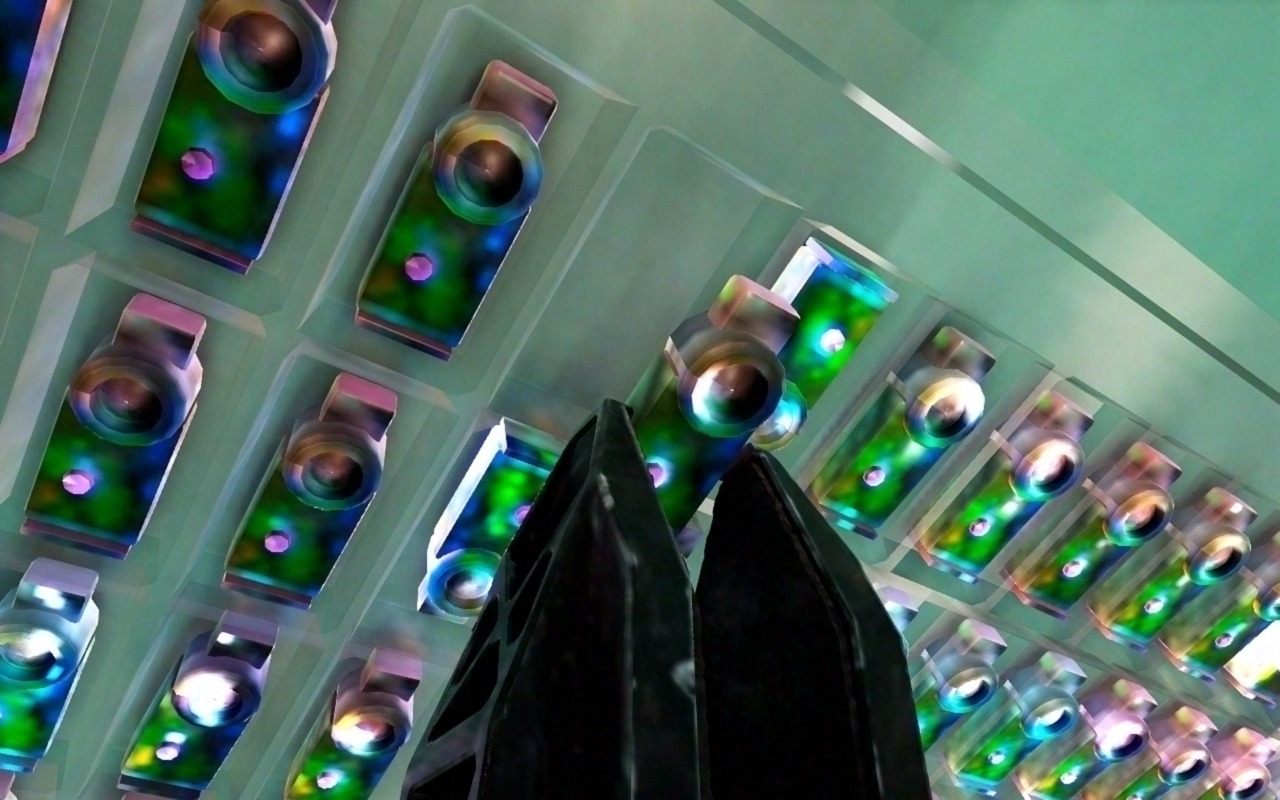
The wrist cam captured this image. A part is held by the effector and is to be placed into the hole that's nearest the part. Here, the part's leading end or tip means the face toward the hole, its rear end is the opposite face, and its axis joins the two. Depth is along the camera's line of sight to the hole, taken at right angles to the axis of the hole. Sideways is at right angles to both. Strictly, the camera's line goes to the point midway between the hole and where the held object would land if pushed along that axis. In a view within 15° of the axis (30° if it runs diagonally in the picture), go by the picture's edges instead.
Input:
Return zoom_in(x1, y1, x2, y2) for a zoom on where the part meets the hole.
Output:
zoom_in(280, 0, 1010, 730)
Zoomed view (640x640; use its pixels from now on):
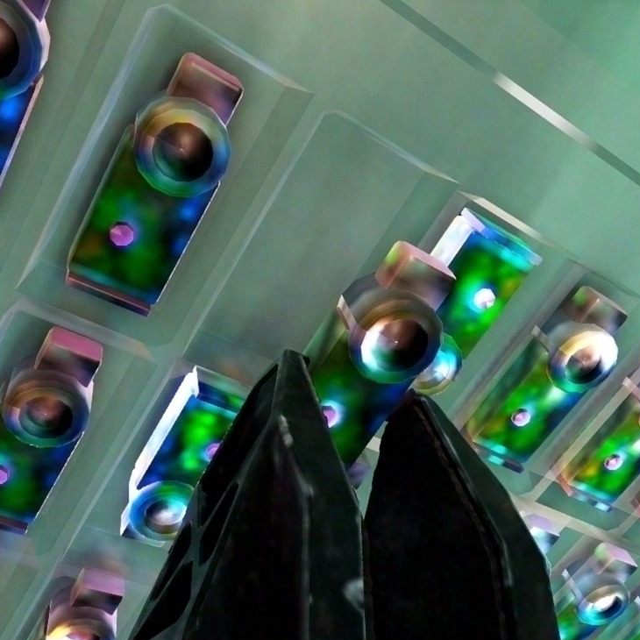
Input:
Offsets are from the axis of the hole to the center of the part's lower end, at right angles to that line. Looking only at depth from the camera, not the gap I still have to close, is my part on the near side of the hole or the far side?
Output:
It's on the far side.
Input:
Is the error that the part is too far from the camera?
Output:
Yes
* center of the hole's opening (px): (317, 273)
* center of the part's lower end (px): (352, 351)
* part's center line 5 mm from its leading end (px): (362, 370)
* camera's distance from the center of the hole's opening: 10.4 cm
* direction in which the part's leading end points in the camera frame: [-0.20, -0.50, 0.84]
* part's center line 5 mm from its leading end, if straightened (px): (361, 370)
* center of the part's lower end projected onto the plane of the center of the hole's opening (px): (336, 316)
